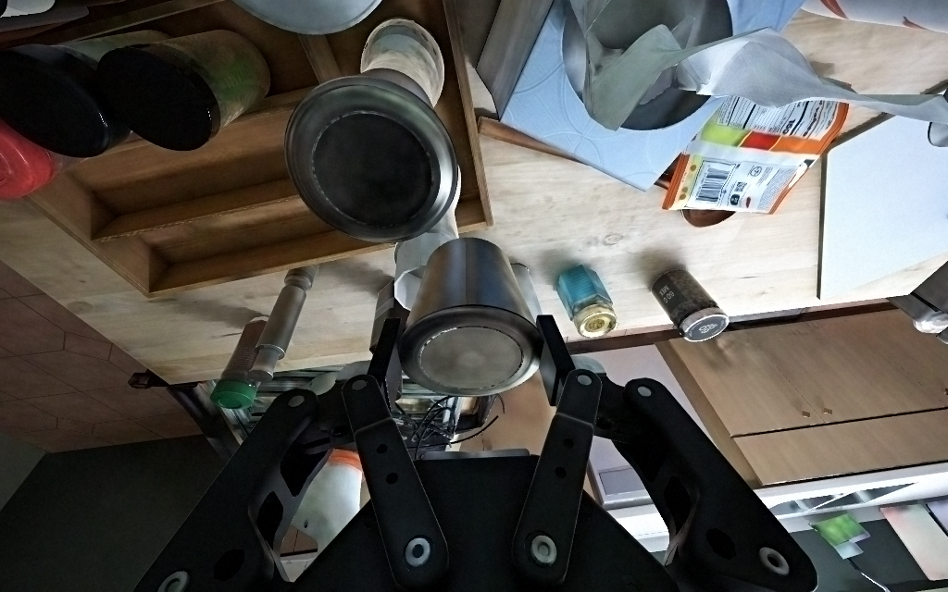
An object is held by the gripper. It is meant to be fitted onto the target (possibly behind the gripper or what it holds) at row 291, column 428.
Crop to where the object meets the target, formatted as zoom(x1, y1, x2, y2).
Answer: zoom(340, 140, 630, 430)
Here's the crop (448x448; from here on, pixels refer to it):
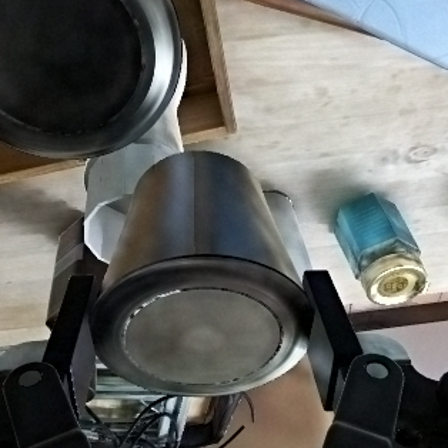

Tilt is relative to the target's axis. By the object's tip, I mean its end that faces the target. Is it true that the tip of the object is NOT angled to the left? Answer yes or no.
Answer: yes

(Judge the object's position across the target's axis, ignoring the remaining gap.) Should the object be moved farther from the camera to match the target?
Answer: Yes

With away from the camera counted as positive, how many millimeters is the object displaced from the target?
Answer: -21 mm
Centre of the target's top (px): (136, 234)
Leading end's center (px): (198, 205)
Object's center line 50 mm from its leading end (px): (200, 312)
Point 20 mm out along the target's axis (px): (136, 271)
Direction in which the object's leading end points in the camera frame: [-0.03, -0.68, 0.73]
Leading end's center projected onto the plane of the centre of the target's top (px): (196, 190)
